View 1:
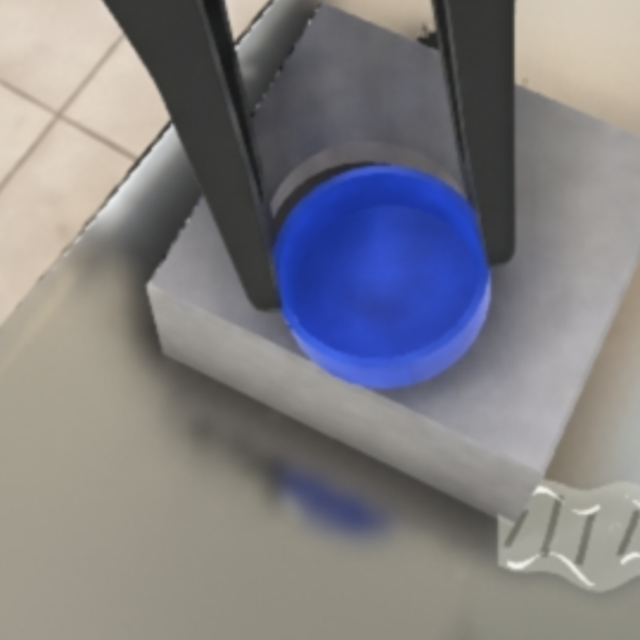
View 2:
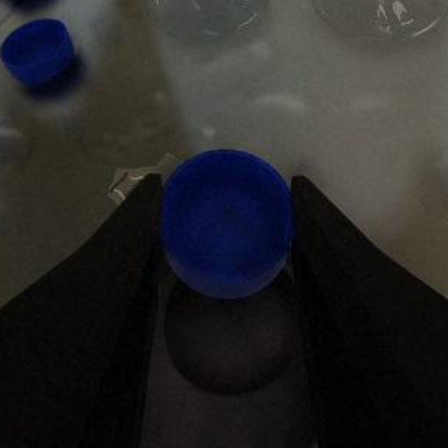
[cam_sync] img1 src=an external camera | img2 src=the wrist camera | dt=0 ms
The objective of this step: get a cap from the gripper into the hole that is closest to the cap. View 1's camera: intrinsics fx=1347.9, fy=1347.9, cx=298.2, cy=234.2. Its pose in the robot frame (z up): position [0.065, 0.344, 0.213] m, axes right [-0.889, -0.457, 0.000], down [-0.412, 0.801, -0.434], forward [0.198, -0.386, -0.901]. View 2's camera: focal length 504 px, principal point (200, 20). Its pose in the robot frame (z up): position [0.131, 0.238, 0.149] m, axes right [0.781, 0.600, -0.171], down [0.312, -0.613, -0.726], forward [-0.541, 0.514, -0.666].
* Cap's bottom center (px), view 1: (386, 293)
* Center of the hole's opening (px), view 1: (370, 233)
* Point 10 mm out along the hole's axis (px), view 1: (374, 203)
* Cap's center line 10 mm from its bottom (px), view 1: (380, 265)
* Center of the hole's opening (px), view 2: (228, 306)
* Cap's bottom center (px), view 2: (225, 231)
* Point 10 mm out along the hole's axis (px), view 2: (222, 289)
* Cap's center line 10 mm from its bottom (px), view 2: (226, 211)
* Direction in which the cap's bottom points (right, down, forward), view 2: [0.02, 0.73, 0.68]
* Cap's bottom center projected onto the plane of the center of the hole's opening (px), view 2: (229, 246)
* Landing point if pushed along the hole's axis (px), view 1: (383, 313)

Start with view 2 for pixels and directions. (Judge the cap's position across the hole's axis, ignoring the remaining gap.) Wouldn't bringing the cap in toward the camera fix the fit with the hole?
Yes

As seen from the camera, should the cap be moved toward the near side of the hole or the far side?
near

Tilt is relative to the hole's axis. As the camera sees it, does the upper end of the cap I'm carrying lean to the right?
Yes

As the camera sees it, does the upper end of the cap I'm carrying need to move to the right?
No

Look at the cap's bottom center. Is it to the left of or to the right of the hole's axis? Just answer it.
Right

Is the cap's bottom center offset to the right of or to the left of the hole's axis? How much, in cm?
0.46 cm right
